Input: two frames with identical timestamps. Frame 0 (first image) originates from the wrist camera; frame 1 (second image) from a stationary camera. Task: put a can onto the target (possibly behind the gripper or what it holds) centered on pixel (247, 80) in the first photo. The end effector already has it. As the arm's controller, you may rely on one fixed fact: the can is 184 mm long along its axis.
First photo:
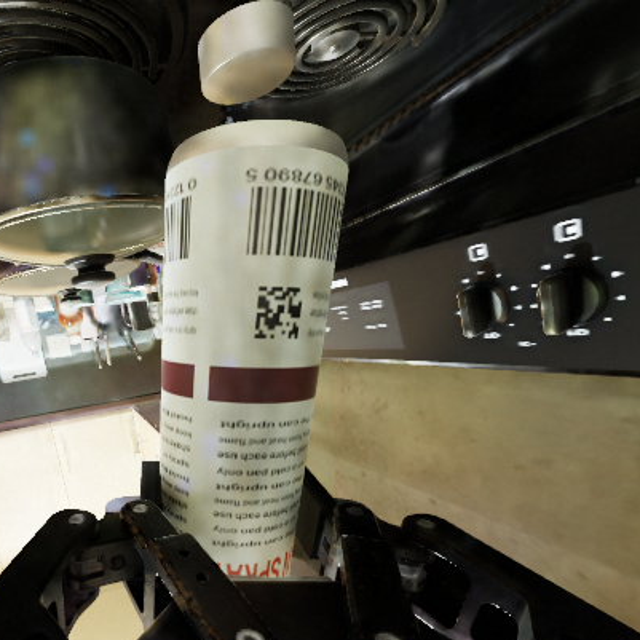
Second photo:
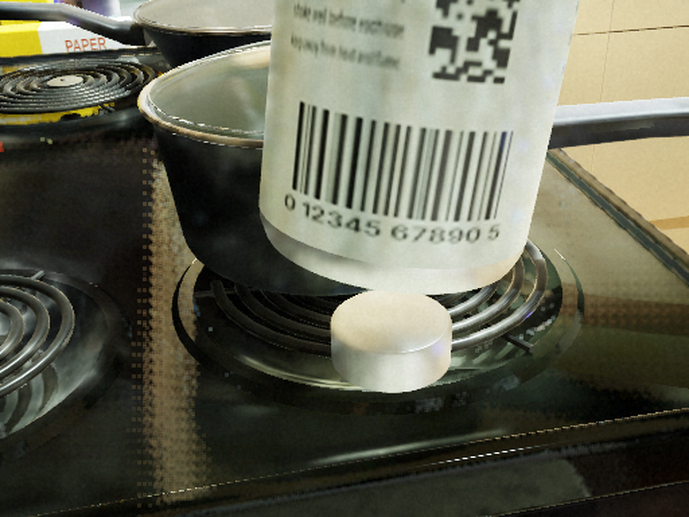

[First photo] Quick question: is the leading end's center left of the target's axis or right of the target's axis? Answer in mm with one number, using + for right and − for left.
1

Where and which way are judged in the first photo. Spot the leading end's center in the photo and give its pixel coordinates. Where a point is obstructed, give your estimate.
[255, 157]

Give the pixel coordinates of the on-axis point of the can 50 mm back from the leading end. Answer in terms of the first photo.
[240, 333]

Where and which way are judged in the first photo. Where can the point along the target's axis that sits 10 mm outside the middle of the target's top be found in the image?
[250, 122]

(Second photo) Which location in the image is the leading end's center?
[388, 240]

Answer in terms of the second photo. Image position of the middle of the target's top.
[391, 318]

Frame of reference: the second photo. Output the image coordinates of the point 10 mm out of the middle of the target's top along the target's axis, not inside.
[391, 278]

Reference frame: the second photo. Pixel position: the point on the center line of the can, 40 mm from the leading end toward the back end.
[418, 37]

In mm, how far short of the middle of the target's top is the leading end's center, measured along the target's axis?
19 mm

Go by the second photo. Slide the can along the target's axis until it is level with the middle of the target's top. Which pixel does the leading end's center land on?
[389, 319]

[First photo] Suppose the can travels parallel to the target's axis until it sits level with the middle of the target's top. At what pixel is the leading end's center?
[249, 79]

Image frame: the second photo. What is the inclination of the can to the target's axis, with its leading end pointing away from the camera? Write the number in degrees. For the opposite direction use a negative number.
-6

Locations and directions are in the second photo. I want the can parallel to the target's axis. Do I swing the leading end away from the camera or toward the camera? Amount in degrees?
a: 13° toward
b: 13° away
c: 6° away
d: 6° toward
c
